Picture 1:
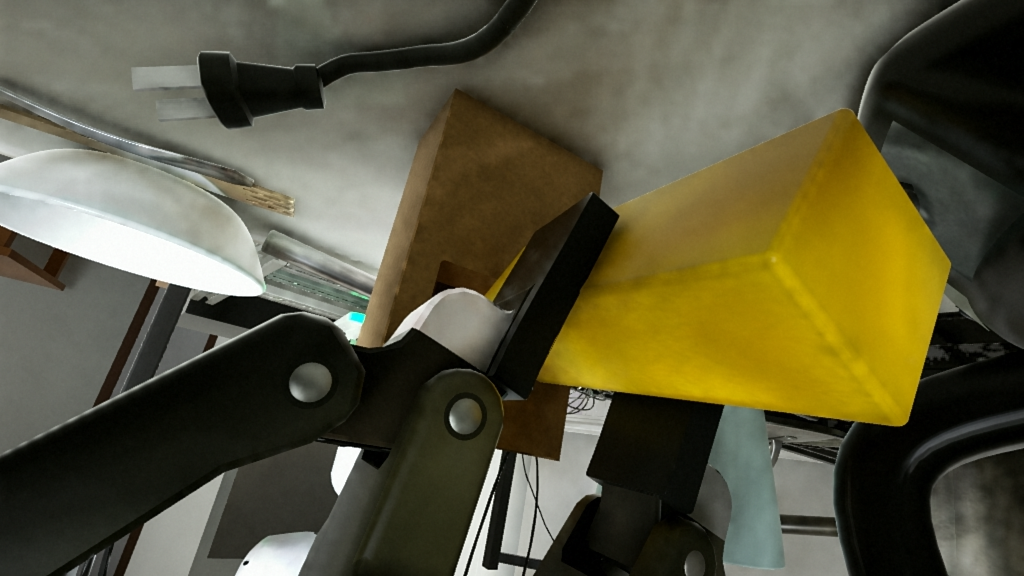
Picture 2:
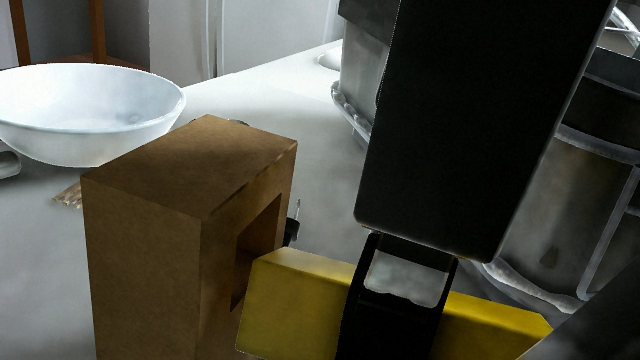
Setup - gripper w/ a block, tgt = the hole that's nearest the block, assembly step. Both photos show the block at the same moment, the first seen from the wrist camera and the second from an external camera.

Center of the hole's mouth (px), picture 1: (479, 326)
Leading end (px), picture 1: (532, 313)
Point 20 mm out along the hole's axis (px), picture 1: (515, 317)
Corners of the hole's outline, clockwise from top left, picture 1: (441, 258), (535, 293), (517, 393), (412, 366)
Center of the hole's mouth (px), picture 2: (257, 250)
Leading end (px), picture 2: (260, 293)
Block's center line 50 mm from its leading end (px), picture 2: (421, 340)
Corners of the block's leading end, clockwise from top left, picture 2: (252, 258), (283, 245), (267, 321), (232, 350)
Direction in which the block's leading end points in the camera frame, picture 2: [-0.95, -0.21, 0.24]
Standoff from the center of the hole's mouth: 8 mm
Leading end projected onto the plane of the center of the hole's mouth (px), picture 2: (238, 284)
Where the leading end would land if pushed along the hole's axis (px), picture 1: (518, 317)
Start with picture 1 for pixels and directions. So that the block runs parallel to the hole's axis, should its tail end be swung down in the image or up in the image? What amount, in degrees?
Up, 3°
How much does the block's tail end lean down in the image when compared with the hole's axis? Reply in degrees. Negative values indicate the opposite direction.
3
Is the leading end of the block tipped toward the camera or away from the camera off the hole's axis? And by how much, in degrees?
Away, 4°
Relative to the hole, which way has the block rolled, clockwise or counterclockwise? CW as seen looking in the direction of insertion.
Clockwise
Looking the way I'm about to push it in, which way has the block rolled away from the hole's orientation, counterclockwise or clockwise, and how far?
Clockwise, 25°.
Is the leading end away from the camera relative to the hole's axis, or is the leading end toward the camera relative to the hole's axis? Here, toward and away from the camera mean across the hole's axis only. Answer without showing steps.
Away
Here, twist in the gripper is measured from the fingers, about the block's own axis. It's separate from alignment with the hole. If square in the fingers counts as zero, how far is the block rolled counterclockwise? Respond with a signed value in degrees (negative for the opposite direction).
-6
